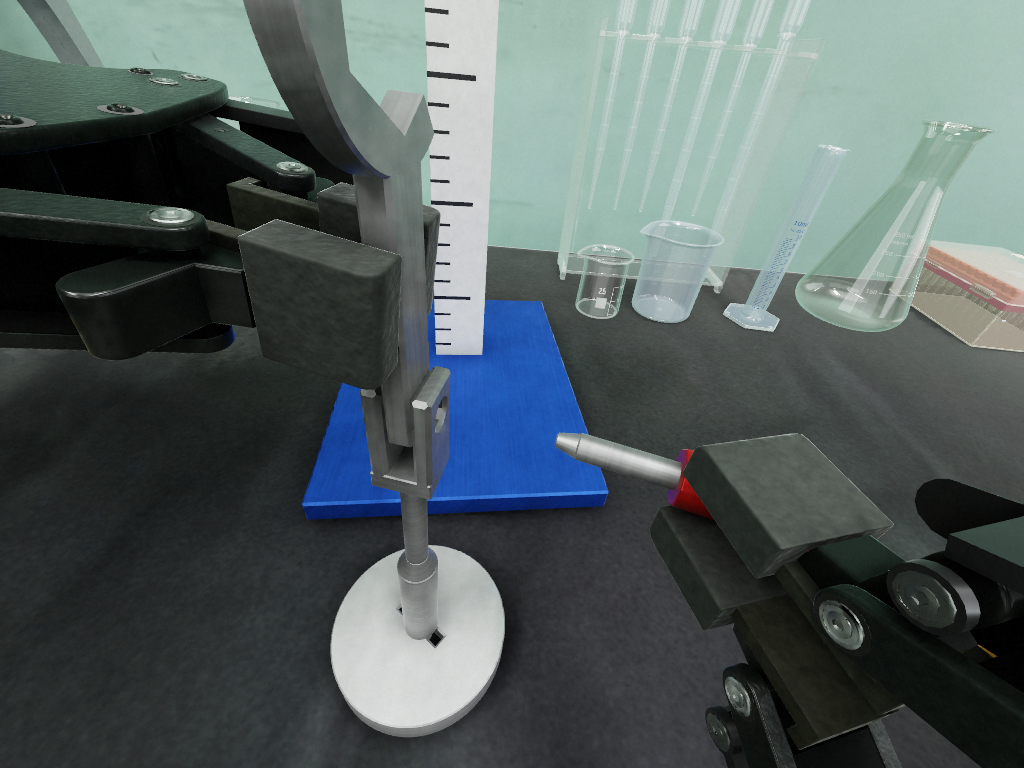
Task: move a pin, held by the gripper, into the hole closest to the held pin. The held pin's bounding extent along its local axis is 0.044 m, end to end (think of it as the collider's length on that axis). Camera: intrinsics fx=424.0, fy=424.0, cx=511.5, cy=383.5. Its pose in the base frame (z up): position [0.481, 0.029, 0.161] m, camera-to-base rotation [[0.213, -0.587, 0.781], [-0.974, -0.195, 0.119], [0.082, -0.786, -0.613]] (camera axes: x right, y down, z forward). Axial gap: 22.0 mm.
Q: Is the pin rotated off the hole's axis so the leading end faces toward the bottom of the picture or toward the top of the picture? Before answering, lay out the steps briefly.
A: Leading end at x=555, y=439
20 mm back along its center line: x=666, y=473
If it were straight, that would be at x=665, y=465
The difference has a component of 7.7 px toward the bottom of the picture
At about 5.72 px/mm, that's 7.7 / 5.72 = 1.3 mm
Its back end leans asin(1.3 / 20) = 4° that way, so its leading end points toward the top of the picture
Answer: up

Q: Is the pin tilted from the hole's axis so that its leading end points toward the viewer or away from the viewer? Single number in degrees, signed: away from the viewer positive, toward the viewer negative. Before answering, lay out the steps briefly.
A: If it were straight, the pin would be seen about 92° from end-on
It's seen about 87° from end-on
Its back end leans 92 - 87 = 5° toward the viewer, so its leading end points away from the viewer
Answer: 5

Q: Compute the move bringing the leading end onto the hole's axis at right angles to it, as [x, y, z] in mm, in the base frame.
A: [-0.3, 0.0, -0.1]

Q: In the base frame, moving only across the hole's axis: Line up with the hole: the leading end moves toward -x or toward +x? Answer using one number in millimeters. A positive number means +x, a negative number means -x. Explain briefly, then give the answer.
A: Move toward the bottom of the picture ≈ 0.3 mm, along [-0.70, 0.02, -0.72]
Move away from the viewer ≈ -0.1 mm, along [0.72, 0.02, -0.70]
x: 0.3 × -0.7 + -0.1 × 0.72 = -0.3 mm
Answer: -0.3

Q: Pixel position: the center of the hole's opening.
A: x=440, y=413

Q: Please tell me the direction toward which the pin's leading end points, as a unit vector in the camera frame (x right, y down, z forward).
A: [-0.94, -0.27, 0.19]

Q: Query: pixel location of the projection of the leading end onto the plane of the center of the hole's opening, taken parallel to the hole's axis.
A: x=441, y=412

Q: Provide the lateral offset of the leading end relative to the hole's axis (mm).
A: 0.3 mm
